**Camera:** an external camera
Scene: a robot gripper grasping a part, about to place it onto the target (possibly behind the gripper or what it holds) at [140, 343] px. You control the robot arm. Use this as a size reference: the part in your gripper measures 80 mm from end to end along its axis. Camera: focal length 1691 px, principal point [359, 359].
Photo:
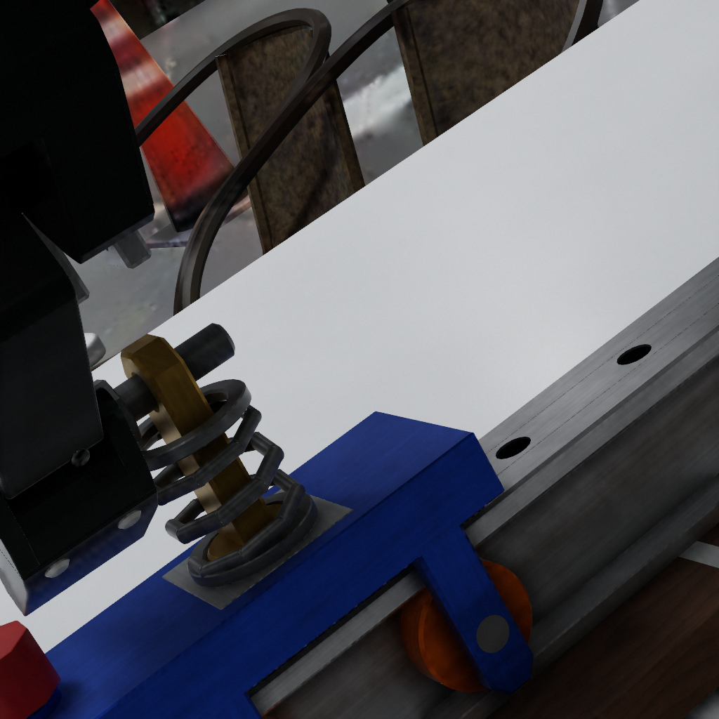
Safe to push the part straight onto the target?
No. Swing the part's upper end 2° right and 5° towards the camera, pivoting on its lower end. Then push it straight on.
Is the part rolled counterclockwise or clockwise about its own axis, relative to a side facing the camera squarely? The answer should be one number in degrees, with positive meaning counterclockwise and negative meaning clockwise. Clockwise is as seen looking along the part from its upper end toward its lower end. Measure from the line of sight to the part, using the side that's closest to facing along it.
6
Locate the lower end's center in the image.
[101, 280]
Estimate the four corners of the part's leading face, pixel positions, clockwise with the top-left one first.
[51, 304], [132, 252], [154, 255], [67, 312]
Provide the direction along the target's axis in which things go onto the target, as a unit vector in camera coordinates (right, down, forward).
[0.46, 0.83, 0.30]
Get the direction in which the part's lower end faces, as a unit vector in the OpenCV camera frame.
[0.51, 0.83, 0.23]
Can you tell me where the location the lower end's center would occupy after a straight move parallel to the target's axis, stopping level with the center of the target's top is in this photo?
[139, 344]
